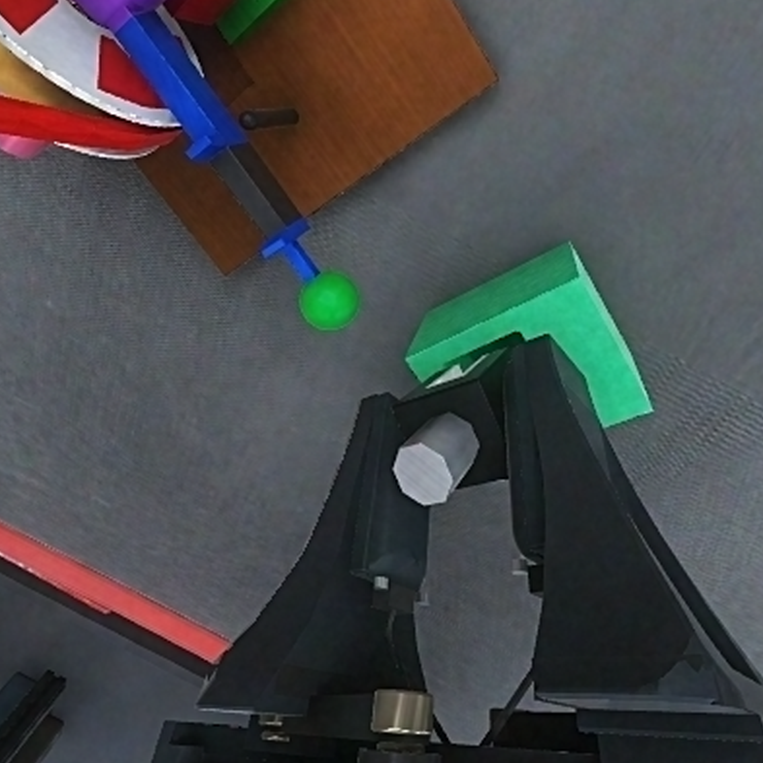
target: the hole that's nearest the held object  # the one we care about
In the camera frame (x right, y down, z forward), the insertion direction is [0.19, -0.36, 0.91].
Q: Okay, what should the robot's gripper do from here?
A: Tilt the held object's rear end 15° right and 10° away from the camera, pivoting on its leading end. Roll it 2° counterclockwise, as seen from its rear end. Move the held object 2.6 mm right and 0.7 mm toward the camera. Then slide it straight in.
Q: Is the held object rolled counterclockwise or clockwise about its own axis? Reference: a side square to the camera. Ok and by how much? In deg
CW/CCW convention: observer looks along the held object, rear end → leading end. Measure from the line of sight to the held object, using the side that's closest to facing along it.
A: clockwise, 28°
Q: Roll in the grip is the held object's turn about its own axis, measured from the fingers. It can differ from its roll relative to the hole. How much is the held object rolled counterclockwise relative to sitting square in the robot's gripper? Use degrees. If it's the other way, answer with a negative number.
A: 0
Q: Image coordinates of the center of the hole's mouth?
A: [499, 380]
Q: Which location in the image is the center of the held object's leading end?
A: [489, 397]
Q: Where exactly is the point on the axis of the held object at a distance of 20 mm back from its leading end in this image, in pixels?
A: [465, 424]
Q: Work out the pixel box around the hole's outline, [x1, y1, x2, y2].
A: [440, 329, 559, 426]
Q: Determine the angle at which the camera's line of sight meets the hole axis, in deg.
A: 33°
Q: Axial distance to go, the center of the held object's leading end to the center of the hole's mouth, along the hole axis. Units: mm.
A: 9.4 mm
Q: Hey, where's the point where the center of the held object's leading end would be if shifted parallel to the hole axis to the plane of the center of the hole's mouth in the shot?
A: [491, 380]
